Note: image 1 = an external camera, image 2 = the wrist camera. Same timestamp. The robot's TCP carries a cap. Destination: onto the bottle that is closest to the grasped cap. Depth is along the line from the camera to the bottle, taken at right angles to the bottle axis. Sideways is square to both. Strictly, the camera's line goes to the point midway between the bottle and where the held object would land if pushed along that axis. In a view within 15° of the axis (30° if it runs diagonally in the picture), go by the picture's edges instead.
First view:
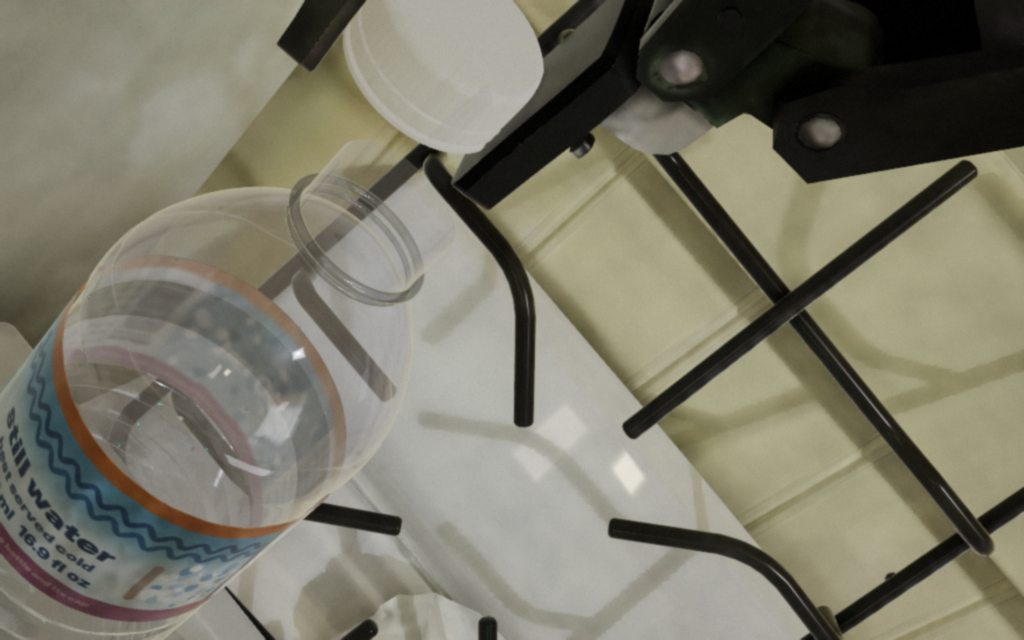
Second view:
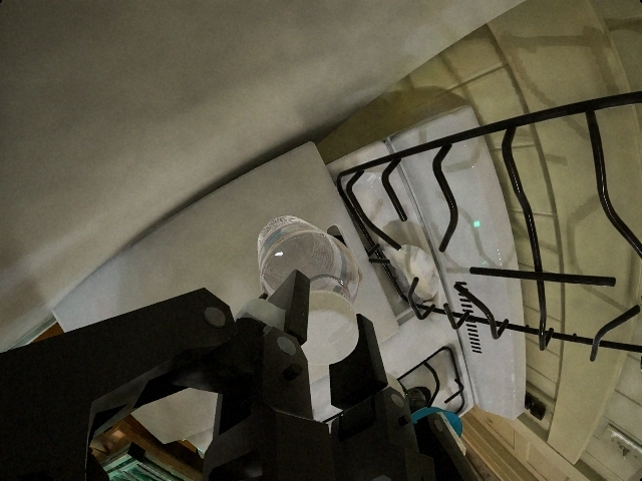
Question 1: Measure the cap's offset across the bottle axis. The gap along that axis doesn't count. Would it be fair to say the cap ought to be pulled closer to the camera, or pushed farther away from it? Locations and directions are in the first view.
pushed
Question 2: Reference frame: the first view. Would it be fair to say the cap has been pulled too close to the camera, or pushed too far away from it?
pulled
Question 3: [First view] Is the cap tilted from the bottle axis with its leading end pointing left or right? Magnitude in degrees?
right, 1°
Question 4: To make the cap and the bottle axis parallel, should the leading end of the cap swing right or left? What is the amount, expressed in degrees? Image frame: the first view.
left, 1°
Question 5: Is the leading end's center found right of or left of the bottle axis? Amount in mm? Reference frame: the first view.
left, 9.5 mm
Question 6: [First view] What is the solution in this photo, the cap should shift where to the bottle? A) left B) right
B
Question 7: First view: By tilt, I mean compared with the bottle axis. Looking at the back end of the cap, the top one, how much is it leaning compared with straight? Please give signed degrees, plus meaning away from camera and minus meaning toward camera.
-15°
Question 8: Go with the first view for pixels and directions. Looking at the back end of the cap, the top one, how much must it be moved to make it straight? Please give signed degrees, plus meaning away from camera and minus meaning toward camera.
+15°
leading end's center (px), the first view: (427, 76)
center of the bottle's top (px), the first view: (362, 233)
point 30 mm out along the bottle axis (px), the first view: (473, 117)
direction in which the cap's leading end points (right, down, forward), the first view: [-0.58, 0.45, 0.68]
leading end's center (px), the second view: (320, 320)
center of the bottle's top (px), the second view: (323, 301)
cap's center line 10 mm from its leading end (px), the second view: (320, 335)
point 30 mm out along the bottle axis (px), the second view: (340, 327)
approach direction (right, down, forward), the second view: [-0.23, -0.15, 0.96]
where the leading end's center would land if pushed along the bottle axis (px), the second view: (306, 294)
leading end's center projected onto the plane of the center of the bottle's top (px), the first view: (313, 203)
